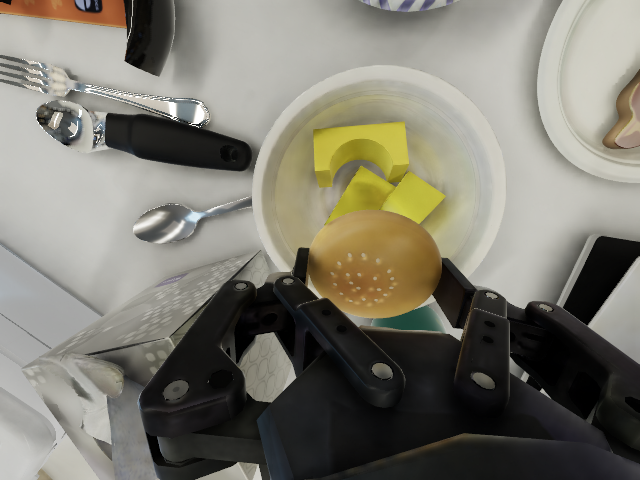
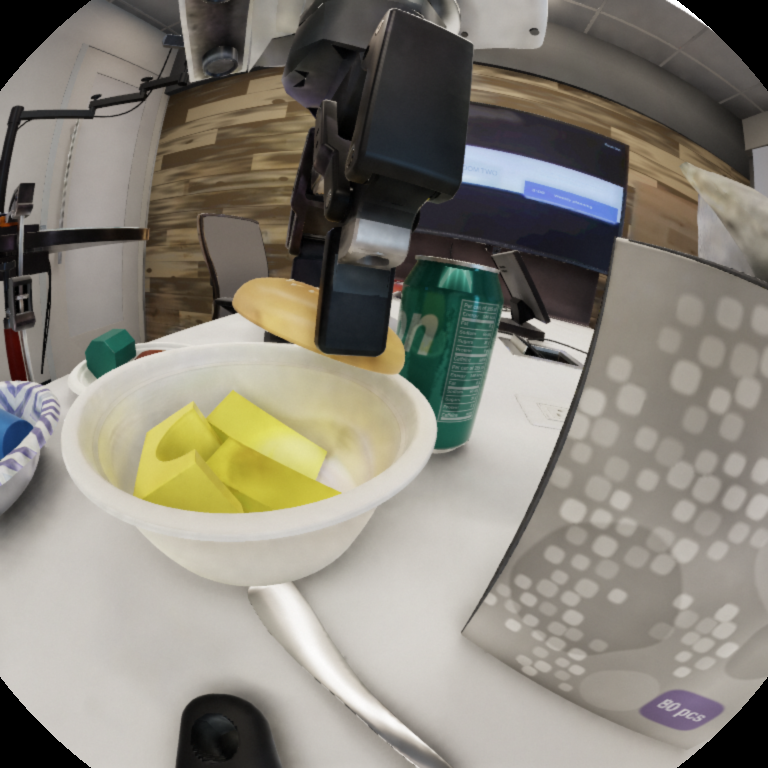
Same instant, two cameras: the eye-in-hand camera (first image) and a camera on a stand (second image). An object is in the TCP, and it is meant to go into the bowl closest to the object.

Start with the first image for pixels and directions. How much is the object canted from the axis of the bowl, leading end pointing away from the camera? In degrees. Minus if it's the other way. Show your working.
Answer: If it were straight, the object would be seen about 23° from end-on
It's seen about 42° from end-on
Its tail end leans 42 - 23 = 19° away from the camera, so its leading end points toward the camera
Final answer: -19

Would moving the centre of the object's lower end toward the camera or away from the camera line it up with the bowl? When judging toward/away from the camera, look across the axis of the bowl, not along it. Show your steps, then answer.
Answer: The first image: leading end at (371,264), bowl at (370,206)
The second image: leading end at (316,337), bowl at (245,391)
Let g be the gap along the axis, d the offset away from the first image's camera, and s the offset to the right in the first image
s ≈ -1.1 mm
In the first image it looks 33.4 mm out along the axis: 0.19 g + 0.98 d + 0.02 s = 33.4
In the second image it looks 21.7 mm out along the axis: 0.92 g + 0.07 d + 0.39 s = 21.7
Solving: g = 21.8 mm, d = 29.9 mm
Final answer: Toward

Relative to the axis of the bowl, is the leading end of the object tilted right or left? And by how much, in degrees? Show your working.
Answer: Leading end at (371,264)
10 mm back along its center line: (371,276)
If it were straight, that would be at (372,271)
The difference has a component of 0.7 px left
At about 1.85 px/mm, that's 0.7 / 1.85 = 0.4 mm
Its tail end leans asin(0.4 / 10) = 2° that way, so its leading end points right
Final answer: Right, 2°

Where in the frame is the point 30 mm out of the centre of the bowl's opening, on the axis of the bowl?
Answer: (371,217)

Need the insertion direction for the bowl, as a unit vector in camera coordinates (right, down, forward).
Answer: [0.15, -0.31, 0.94]

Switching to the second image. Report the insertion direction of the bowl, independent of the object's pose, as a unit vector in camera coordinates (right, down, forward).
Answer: [-0.13, 0.93, 0.35]

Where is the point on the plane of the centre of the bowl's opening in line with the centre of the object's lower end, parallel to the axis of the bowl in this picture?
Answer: (313,385)

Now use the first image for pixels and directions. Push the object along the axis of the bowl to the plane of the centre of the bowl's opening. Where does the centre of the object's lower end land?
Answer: (371,251)

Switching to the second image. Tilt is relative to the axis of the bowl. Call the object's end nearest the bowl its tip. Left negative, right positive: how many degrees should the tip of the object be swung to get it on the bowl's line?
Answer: 19°

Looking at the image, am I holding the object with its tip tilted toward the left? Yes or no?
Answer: Yes

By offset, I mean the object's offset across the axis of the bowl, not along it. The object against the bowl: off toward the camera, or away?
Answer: away

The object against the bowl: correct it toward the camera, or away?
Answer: toward the camera
